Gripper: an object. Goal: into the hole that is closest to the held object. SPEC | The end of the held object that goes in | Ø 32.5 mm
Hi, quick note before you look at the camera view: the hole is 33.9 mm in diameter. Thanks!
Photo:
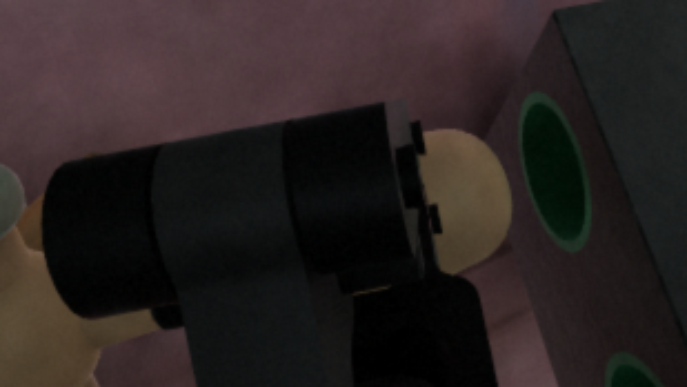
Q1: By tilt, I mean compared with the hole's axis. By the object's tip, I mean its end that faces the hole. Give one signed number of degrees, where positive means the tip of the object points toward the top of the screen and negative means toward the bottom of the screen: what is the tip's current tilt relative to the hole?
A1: 4
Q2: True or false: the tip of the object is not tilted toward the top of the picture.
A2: False
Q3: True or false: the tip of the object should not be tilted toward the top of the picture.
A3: True
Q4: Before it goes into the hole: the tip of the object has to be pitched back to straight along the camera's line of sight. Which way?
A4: Away from the lens
